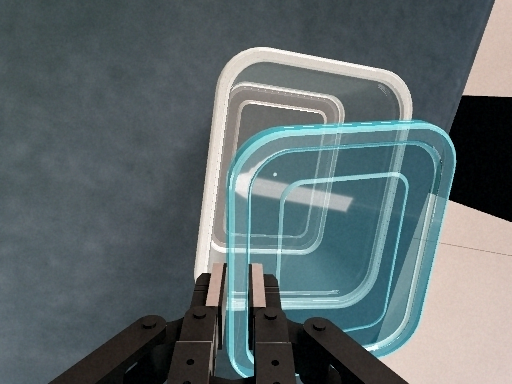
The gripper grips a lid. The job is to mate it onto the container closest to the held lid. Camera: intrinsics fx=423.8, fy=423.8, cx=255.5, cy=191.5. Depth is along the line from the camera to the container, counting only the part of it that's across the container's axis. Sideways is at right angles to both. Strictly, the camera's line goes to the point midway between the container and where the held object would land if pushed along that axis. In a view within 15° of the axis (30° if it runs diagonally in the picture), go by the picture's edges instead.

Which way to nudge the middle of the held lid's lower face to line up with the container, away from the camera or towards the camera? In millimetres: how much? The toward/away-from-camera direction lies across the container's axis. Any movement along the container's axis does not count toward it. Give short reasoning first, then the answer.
Leading end at [333, 256], container at [308, 192]
Gap along the axis ≈ 20.6 mm
Pushed straight on, it lands at [317, 242]
Its miss has a component of 36.5 px away from the camera
Scale that way ≈ 1.52 px/mm
Offset = 36.5 / 1.52 = 24.0 mm
Answer: towards, 24.0 mm
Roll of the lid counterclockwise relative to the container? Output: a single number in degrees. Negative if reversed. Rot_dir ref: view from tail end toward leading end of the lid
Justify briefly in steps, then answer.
Across its leading end, its midline runs from [225, 271] to [428, 243]
Matched to the container, that would run from [227, 254] to [423, 258]
So it's rolled about 10° counterclockwise
Answer: 10
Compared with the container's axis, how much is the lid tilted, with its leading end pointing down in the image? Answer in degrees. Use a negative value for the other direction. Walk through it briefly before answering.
Leading end at [333, 256]
10 mm back along its center line: [342, 266]
If it were straight, that would be at [342, 263]
The difference has a component of 2.8 px down in the image
At about 1.94 px/mm, that's 2.8 / 1.94 = 1.4 mm
Its tail end leans asin(1.4 / 10) = 8° that way, so its leading end points up in the image
Answer: -8
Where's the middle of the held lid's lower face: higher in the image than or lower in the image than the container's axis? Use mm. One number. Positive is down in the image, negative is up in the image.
20.4
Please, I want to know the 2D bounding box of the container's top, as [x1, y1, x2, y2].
[195, 47, 413, 311]
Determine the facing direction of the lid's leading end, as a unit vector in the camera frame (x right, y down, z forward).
[-0.27, -0.39, 0.88]
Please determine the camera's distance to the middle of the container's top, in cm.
23.9 cm
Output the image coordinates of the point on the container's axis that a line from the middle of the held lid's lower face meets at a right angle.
[324, 202]
